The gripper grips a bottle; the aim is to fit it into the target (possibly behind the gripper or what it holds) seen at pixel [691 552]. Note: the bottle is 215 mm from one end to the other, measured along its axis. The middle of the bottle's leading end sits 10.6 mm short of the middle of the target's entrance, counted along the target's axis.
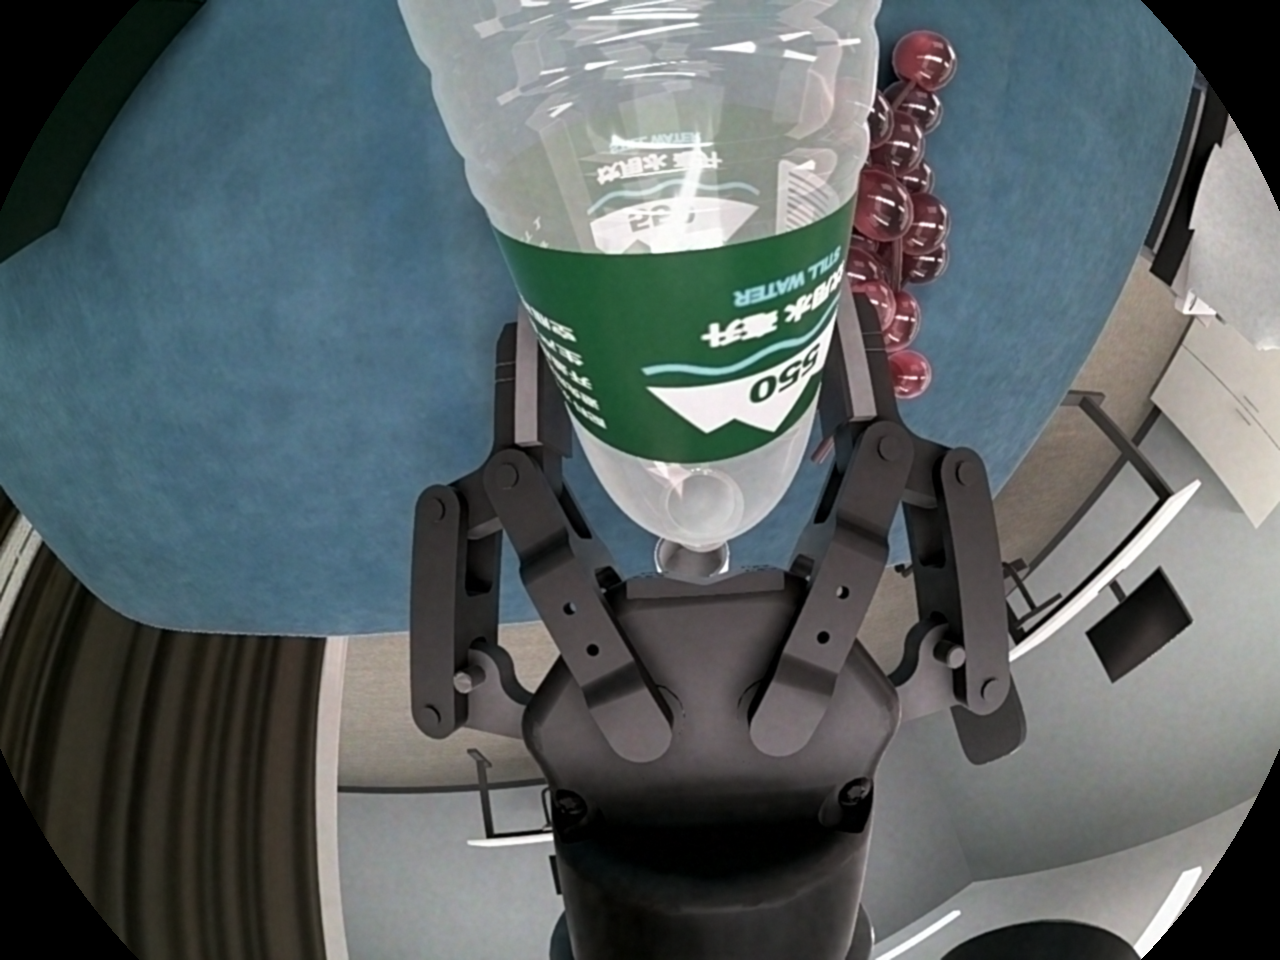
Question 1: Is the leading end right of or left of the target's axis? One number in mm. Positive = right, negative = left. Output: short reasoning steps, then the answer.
Leading end at [702, 522], target at [691, 552]
Gap along the axis ≈ 10.6 mm
Pushed straight in, it lands at [703, 536]
Its miss has a component of 12.5 px right
Scale that way ≈ 2.31 px/mm
Offset = 12.5 / 2.31 = 5.4 mm
Answer: 5.4
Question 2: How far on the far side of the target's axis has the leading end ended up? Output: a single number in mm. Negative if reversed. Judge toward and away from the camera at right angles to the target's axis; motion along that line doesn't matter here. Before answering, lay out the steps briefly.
Leading end at [702, 522], target at [691, 552]
Gap along the axis ≈ 10.6 mm
Pushed straight in, it lands at [703, 536]
Its miss has a component of 15.0 px away from the camera
Scale that way ≈ 1.93 px/mm
Offset = 15.0 / 1.93 = 7.8 mm
Answer: 7.8
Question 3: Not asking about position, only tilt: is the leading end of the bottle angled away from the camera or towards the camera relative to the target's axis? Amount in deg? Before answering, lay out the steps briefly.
If it were straight, the bottle would be seen about 36° from end-on
It's seen about 23° from end-on
Its tail end leans 36 - 23 = 13° towards the camera, so its leading end points away from the camera
Answer: 13° away
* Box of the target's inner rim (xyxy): [659, 526, 723, 581]
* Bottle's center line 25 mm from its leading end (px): [700, 496]
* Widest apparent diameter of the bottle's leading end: 62 px
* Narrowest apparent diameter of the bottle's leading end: 56 px
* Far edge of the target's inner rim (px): [690, 526]
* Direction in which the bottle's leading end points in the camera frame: [0.14, 0.48, 0.87]
